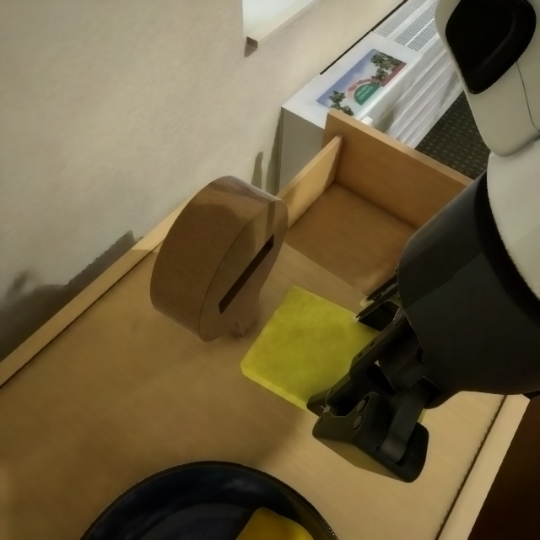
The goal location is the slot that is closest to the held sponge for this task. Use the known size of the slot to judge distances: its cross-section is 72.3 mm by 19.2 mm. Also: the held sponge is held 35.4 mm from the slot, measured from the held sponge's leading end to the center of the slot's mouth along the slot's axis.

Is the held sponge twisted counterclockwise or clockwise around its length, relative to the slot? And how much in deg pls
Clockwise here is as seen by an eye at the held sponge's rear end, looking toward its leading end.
1° clockwise
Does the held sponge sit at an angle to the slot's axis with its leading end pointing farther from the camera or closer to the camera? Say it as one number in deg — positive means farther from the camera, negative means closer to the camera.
6
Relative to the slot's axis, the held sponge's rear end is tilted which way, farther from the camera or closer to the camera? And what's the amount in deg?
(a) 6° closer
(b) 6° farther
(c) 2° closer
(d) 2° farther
a
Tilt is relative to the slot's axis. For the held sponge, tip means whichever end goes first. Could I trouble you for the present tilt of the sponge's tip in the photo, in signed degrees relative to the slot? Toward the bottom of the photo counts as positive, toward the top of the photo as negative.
+4°
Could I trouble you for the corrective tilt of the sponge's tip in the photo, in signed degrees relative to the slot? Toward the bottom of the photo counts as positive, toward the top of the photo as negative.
-4°
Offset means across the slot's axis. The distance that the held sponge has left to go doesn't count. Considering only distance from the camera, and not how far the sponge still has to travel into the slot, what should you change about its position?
Move it farther from the camera
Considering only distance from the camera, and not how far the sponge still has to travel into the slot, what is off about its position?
It is too close to the camera
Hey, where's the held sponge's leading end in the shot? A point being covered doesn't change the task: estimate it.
[268, 327]
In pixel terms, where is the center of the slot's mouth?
[247, 272]
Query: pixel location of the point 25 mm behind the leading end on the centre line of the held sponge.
[299, 343]
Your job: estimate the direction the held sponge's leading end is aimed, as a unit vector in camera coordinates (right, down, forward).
[-0.85, -0.39, 0.35]
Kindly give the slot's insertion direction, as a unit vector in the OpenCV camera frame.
[-0.85, -0.47, 0.25]
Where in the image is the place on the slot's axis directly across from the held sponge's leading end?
[288, 296]
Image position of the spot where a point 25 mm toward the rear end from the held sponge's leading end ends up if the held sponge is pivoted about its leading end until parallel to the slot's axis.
[299, 345]
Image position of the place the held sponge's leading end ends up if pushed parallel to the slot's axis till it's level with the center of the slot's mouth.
[226, 302]
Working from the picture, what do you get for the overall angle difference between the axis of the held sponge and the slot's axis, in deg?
7
